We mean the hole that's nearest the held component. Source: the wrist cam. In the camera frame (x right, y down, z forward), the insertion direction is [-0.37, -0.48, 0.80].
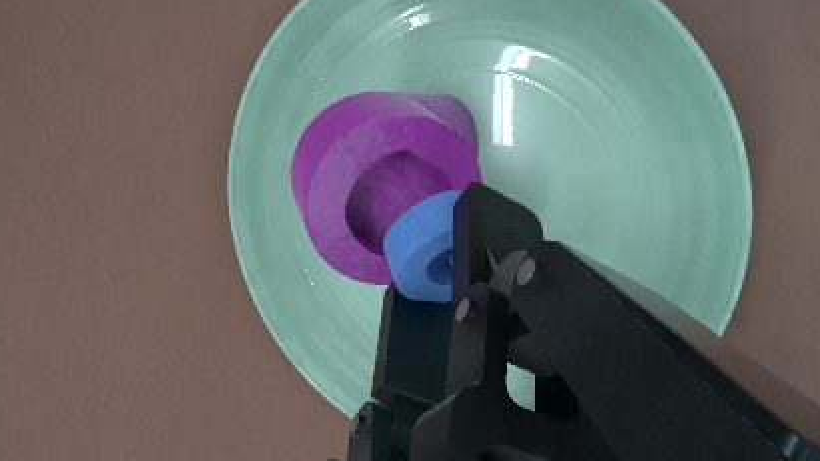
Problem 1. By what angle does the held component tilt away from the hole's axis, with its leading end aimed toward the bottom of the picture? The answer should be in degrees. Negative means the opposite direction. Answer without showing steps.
-23

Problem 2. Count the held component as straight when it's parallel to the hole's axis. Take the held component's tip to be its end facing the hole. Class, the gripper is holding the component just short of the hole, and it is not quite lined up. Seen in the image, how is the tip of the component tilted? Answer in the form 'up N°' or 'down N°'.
up 23°

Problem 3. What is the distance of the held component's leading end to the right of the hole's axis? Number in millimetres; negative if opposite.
5

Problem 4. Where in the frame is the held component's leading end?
x=438, y=232

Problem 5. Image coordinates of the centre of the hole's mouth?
x=399, y=206

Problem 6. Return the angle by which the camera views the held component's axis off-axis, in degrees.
54

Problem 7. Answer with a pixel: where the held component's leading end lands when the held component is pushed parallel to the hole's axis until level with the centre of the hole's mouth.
x=415, y=204

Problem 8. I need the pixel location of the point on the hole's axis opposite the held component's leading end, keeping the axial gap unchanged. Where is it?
x=420, y=235
